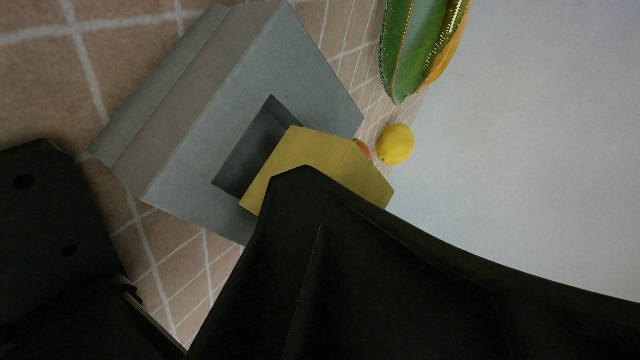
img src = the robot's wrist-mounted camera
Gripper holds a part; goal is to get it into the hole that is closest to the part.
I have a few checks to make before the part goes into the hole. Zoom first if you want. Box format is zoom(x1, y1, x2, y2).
zoom(160, 50, 400, 290)
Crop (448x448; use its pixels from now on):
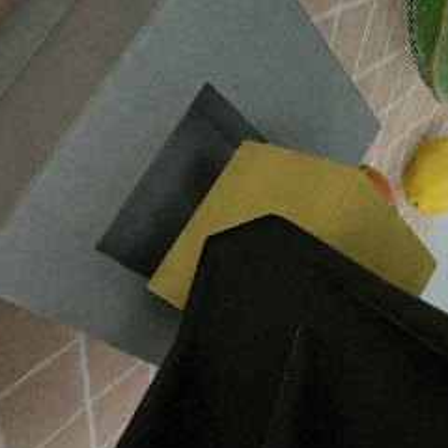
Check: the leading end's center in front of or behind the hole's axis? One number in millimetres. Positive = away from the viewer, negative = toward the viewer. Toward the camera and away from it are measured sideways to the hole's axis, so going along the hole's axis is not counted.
+7
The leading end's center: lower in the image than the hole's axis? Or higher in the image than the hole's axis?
lower
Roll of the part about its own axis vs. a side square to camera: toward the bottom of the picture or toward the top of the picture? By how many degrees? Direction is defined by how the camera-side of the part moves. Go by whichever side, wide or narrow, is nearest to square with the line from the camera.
11° up
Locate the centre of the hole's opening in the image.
[217, 212]
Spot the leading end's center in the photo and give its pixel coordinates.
[247, 249]
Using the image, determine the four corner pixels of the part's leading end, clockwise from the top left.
[243, 134], [326, 221], [250, 347], [144, 285]
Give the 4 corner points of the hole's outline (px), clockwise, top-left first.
[209, 77], [309, 186], [224, 326], [92, 248]
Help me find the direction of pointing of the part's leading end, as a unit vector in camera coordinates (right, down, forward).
[-0.69, -0.27, 0.67]
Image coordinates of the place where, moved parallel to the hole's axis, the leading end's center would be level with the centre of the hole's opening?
[232, 242]
